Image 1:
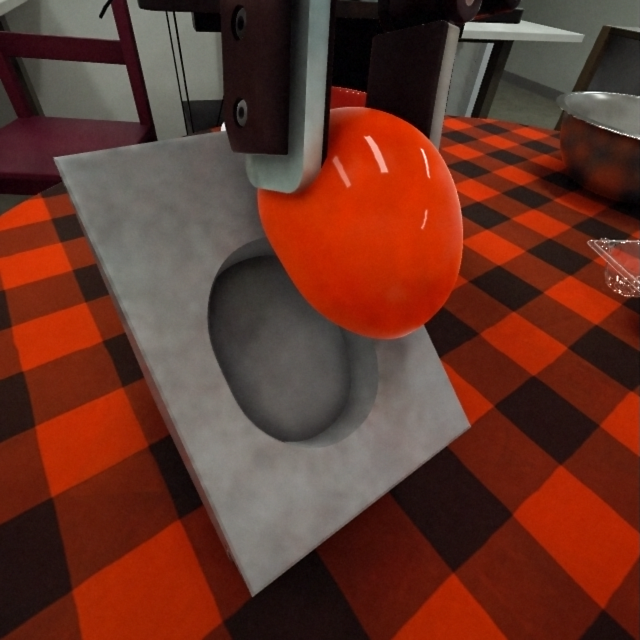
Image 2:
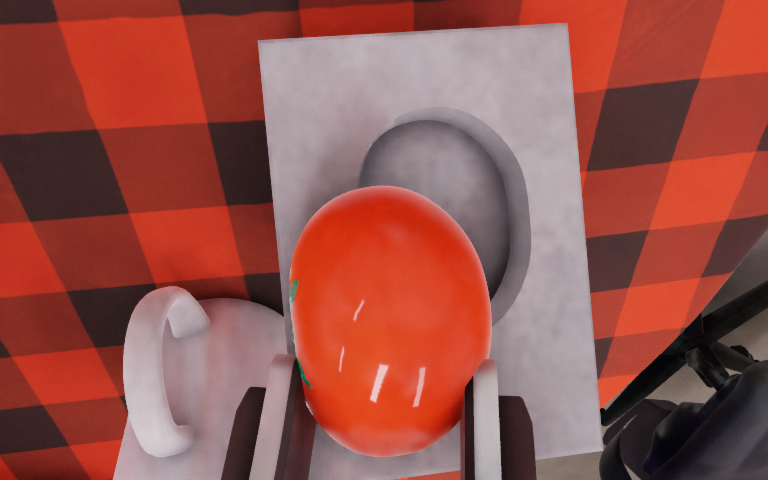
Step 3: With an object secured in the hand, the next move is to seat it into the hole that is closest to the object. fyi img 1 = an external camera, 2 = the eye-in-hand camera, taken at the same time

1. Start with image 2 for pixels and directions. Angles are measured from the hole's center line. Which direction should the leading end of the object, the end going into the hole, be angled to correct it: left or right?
left
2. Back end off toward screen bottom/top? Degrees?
Toward screen bottom, 9°
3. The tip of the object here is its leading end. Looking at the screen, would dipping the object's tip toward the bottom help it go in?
Yes
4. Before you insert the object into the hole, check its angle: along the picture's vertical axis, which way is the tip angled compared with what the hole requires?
Up
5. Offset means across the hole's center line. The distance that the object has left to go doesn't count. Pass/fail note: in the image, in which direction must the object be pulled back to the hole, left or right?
Right
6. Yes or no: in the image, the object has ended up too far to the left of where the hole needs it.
Yes
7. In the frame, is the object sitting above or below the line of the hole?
Below
